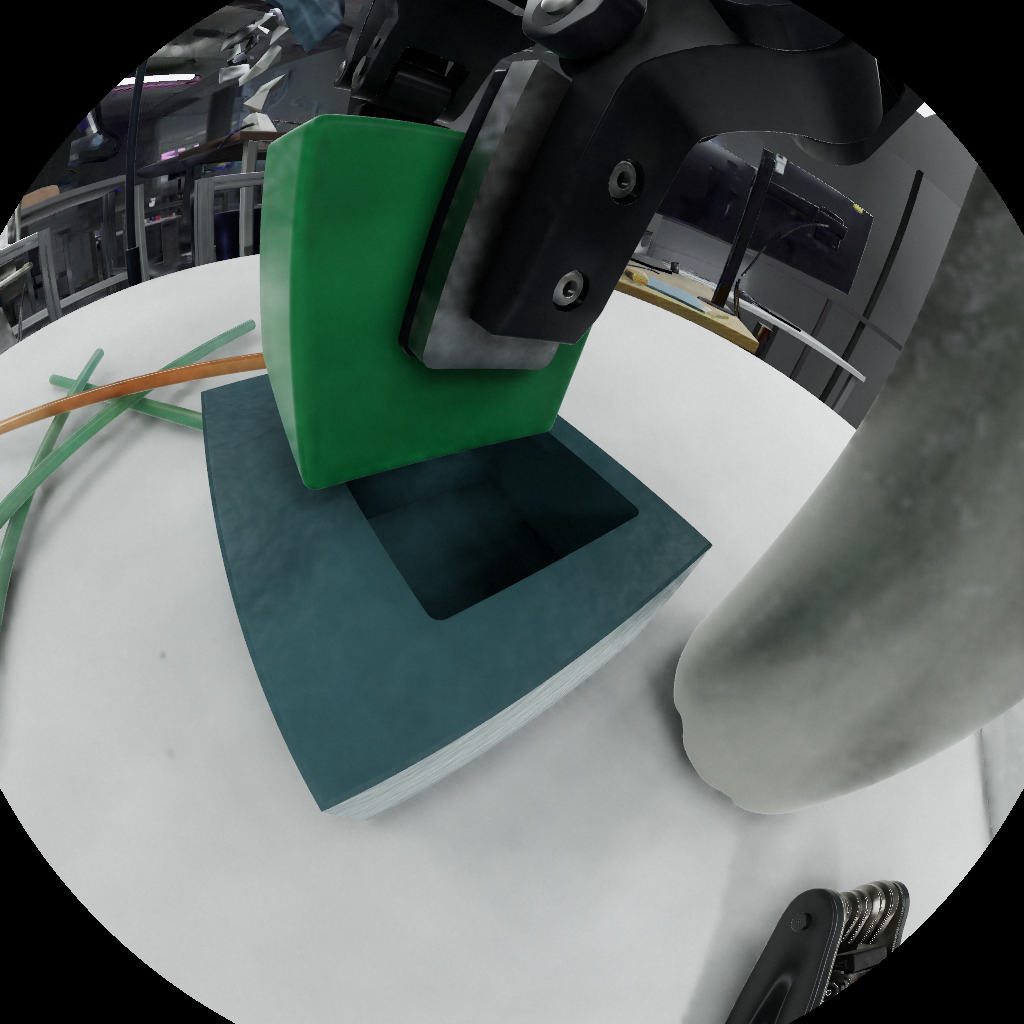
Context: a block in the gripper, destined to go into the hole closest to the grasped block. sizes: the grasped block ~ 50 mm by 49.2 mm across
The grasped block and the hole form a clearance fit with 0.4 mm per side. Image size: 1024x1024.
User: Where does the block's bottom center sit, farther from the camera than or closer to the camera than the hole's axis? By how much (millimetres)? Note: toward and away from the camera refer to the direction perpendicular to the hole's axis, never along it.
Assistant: 13 mm farther
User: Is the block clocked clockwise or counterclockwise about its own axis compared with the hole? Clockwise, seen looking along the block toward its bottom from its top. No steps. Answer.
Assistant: clockwise
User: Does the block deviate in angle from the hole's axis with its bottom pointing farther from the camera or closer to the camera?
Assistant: farther
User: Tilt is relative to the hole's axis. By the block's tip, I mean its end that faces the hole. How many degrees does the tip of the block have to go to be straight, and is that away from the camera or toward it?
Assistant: 2.6°, toward the camera
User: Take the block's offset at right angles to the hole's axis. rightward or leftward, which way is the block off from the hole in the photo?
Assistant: leftward
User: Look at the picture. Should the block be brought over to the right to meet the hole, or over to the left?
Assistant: right
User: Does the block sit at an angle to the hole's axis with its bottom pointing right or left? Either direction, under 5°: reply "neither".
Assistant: neither
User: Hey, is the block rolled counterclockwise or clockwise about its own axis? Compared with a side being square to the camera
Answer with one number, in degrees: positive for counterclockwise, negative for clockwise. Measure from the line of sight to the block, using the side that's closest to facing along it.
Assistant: 25.1
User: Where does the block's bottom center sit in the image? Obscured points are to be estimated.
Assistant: (393, 388)
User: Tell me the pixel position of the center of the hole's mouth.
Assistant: (479, 473)
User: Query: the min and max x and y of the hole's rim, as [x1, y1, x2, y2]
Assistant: [320, 396, 642, 624]
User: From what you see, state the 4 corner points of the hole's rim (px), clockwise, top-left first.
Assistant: (320, 438), (504, 396), (642, 512), (434, 624)
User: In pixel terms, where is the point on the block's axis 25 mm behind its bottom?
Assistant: (409, 274)
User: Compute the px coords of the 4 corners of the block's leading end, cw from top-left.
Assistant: (263, 358), (443, 334), (553, 434), (307, 498)
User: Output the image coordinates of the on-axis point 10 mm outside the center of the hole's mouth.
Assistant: (487, 433)
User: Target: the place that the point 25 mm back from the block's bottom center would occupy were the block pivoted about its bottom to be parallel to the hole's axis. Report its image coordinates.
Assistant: (403, 272)
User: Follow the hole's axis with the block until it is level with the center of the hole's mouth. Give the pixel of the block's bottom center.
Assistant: (392, 428)
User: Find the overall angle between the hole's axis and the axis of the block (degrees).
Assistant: 3.8
